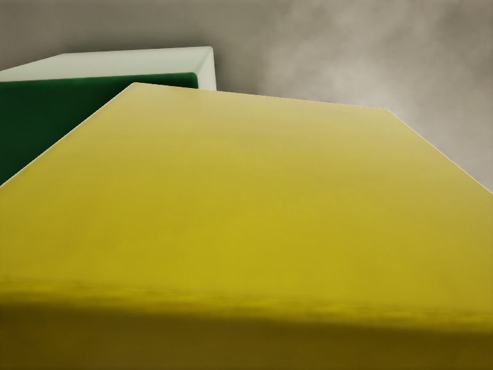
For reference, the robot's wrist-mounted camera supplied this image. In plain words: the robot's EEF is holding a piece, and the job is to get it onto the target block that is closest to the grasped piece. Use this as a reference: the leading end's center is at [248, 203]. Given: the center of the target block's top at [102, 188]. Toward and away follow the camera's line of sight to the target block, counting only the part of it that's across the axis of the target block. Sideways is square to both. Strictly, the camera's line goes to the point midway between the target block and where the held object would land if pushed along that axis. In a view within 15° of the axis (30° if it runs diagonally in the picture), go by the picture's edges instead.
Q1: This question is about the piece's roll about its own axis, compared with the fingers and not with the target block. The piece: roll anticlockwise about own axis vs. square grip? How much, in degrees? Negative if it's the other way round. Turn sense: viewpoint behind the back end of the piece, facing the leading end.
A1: -8

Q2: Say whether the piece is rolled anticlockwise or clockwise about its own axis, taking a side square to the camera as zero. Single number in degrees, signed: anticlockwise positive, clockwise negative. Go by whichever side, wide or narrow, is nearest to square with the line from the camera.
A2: -7

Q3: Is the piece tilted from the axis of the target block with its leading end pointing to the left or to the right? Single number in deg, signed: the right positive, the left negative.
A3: 1

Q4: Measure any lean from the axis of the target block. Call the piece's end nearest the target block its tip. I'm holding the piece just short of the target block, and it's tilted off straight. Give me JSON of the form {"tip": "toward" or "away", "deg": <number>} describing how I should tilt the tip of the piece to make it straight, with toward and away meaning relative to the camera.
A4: {"tip": "away", "deg": 2}

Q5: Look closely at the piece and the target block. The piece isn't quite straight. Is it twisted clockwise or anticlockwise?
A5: clockwise

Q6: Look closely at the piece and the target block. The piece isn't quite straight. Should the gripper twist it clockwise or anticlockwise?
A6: anticlockwise

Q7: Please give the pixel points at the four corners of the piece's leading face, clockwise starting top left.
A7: [131, 80], [389, 107], [330, 287], [144, 273]

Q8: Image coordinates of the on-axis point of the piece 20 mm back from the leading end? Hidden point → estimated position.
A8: [250, 266]

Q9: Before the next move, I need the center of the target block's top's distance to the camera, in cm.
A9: 8.3 cm

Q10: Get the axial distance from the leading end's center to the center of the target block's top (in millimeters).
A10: 4

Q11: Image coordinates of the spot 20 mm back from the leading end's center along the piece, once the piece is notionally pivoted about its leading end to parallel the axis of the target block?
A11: [252, 264]

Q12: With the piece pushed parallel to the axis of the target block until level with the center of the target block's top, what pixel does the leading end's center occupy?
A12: [248, 194]

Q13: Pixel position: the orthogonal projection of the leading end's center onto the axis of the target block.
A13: [96, 197]
